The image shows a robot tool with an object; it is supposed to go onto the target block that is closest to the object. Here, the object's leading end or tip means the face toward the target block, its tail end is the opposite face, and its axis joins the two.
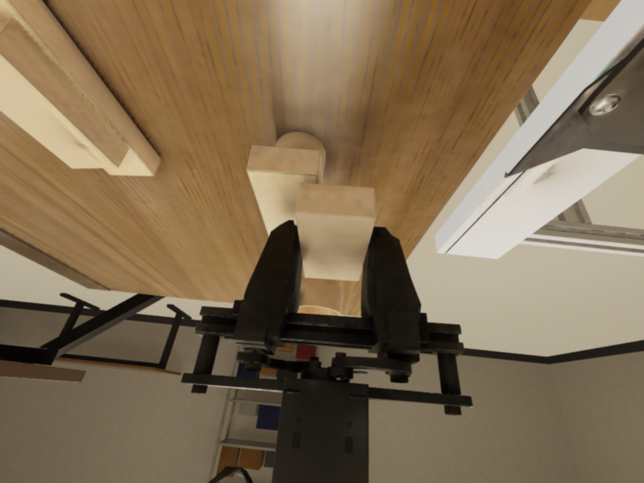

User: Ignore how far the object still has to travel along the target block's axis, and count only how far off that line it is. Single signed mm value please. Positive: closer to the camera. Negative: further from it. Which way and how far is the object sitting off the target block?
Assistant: 4.1
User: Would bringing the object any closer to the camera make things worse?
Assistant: Yes
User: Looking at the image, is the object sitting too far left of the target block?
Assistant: No
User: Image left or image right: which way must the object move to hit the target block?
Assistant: Image left
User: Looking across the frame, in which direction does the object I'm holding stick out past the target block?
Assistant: To the right.
